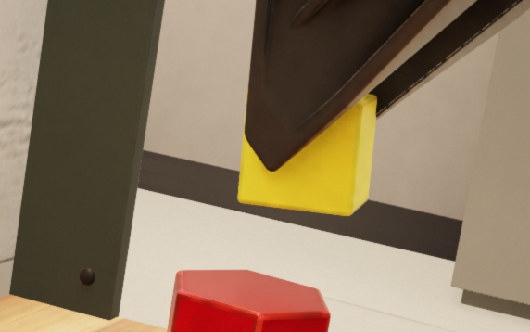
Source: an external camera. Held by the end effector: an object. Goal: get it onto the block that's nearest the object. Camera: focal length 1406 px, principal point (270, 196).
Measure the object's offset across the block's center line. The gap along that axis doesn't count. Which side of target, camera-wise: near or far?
Far.
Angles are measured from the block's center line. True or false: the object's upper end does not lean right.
true
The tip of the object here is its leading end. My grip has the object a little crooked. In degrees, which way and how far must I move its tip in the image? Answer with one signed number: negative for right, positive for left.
4°
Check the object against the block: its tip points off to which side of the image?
Right
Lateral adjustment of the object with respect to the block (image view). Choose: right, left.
Left
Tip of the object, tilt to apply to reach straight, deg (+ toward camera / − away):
-2°
